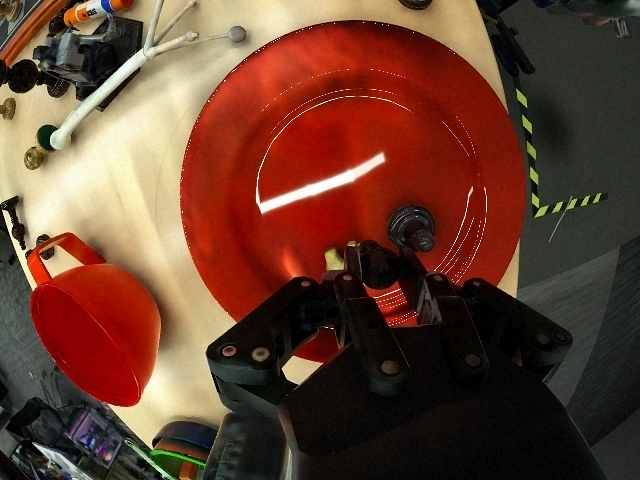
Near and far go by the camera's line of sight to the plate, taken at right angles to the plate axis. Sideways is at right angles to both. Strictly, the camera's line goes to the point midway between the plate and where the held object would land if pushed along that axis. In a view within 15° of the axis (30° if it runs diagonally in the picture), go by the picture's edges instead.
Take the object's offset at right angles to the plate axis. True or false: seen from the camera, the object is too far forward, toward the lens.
False

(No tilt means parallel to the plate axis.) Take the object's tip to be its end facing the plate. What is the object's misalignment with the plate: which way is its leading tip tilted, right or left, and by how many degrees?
Left, 3 degrees

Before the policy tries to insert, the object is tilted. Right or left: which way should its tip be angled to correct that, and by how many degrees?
Right, 3 degrees

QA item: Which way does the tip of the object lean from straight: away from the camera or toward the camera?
The tip leans 2° away from the camera.

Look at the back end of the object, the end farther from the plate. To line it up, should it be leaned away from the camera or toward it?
Away
